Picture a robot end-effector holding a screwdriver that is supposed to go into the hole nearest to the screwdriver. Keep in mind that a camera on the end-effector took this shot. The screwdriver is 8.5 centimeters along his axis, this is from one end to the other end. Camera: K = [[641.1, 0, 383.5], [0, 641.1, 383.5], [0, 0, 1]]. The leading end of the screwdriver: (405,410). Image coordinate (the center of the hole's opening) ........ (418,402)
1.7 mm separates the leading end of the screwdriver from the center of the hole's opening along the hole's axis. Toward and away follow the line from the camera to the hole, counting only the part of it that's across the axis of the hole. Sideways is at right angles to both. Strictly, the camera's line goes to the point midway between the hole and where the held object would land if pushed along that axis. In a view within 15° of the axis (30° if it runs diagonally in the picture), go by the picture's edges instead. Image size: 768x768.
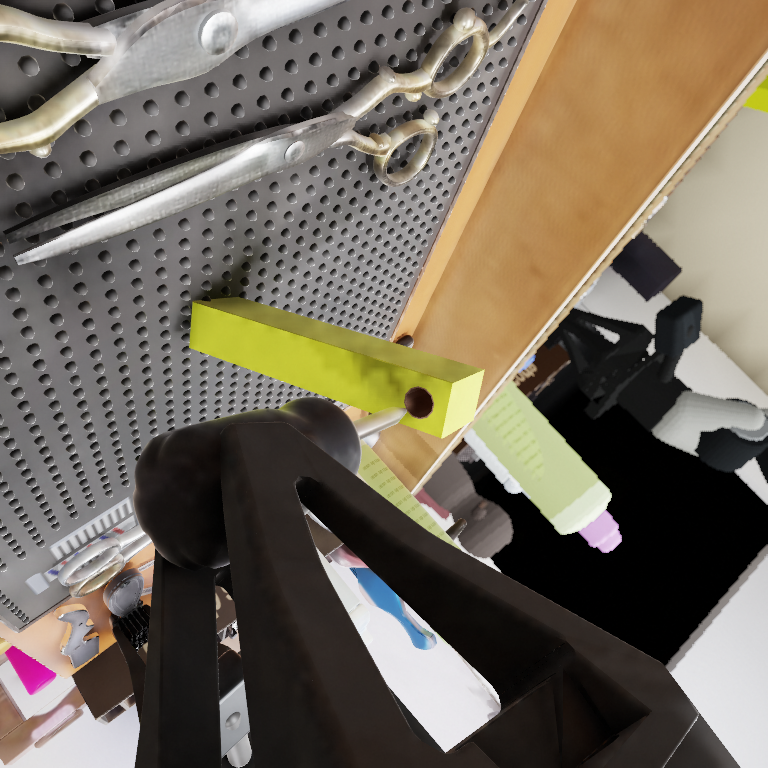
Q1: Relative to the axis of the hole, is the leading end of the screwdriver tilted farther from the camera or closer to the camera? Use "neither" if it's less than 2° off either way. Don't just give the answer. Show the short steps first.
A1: If it were straight, the screwdriver would be seen about 31° from end-on
It's seen about 30° from end-on
Its back end leans 31 - 30 = 1° closer to the camera, so its leading end points farther from the camera
Final answer: neither
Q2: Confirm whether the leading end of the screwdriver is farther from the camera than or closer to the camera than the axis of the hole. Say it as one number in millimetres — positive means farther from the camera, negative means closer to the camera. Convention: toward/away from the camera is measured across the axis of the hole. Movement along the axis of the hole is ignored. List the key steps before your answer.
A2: Leading end at (405,410), hole at (418,402)
Gap along the axis ≈ 1.7 mm
Pushed straight in, it lands at (407,409)
Its miss has a component of 12.7 px farther from the camera
Scale that way ≈ 3.12 px/mm
Offset = 12.7 / 3.12 = 4.1 mm
Final answer: 4.1
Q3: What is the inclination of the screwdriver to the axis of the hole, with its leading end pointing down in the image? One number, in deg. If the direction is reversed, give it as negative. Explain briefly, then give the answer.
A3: Leading end at (405,410)
50 mm back along its center line: (294,456)
If it were straight, that would be at (293,460)
The difference has a component of 3.4 px up in the image
At about 4.76 px/mm, that's 3.4 / 4.76 = 0.7 mm
Its back end leans asin(0.7 / 50) = 1° that way, so its leading end points down in the image
Final answer: 1
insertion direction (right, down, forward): [0.50, -0.18, 0.85]
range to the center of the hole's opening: 17.7 cm
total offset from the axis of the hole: 4.1 mm
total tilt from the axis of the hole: 1°
